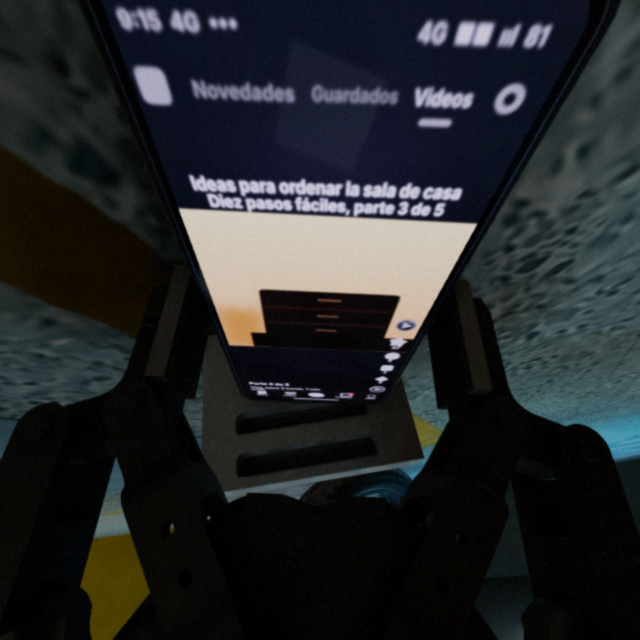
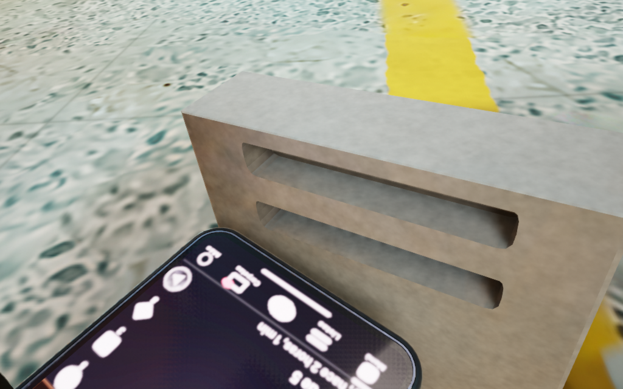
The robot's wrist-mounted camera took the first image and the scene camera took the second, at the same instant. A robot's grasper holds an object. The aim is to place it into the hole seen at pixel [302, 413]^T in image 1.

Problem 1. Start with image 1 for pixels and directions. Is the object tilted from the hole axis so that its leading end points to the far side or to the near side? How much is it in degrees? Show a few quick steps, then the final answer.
If it were straight, the object would be seen about 18° from end-on
It's seen about 21° from end-on
Its back end leans 21 - 18 = 3° to the far side, so its leading end points to the near side
Answer: 3° to the near side
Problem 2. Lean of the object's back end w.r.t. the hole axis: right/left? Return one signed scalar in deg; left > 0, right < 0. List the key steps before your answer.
Leading end at [313, 395]
50 mm back along its center line: [317, 351]
If it were straight, that would be at [305, 358]
The difference has a component of 13.8 px right
At about 2.38 px/mm, that's 13.8 / 2.38 = 5.8 mm
Its back end leans asin(5.8 / 50) = 7° that way, so its leading end points left
Answer: -7
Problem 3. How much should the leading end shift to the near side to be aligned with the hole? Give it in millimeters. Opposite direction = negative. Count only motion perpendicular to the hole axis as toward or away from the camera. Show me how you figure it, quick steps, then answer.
Image 1: leading end at [313, 395], hole at [302, 413]
Image 2: leading end at [314, 287], hole at [362, 250]
Let g be the gap along the axis, d the offset away from image 1's camera, and s the offset to the right in image 1
s ≈ 9.1 mm
In image 1 it looks 6.9 mm out along the axis: 0.27 g + 0.96 d - 0.08 s = 6.9
In image 2 it looks 16.7 mm out along the axis: 0.79 g + 0.5 d + 0.35 s = 16.7
Solving: g = 14.7 mm, d = 3.8 mm
Answer: 3.8
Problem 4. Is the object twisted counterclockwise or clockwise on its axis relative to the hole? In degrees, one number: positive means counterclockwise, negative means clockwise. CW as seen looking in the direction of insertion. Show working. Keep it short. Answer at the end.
Across its leading end, its midline runs from [252, 392] to [374, 397]
Matched to the hole, that would run from [252, 402] to [372, 387]
So it's rolled about 10° clockwise
Answer: -10
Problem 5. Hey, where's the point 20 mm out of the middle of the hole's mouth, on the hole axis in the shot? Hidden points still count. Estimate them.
[298, 404]
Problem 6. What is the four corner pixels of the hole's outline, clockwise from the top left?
[235, 414], [366, 393], [370, 413], [235, 435]
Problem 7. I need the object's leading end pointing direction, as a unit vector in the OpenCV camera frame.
[-0.05, 0.56, 0.83]
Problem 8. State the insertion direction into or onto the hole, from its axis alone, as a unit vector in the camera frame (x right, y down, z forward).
[0.05, 0.50, 0.86]
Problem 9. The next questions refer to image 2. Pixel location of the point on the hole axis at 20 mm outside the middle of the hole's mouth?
[328, 299]
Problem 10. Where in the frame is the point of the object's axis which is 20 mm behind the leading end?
[268, 339]
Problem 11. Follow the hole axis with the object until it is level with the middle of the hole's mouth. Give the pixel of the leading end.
[339, 253]
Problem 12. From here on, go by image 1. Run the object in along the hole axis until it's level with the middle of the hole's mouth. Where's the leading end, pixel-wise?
[315, 402]
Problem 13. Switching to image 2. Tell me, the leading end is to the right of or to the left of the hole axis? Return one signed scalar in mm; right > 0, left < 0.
-5.0
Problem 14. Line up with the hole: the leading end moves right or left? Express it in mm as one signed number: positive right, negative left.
5.0
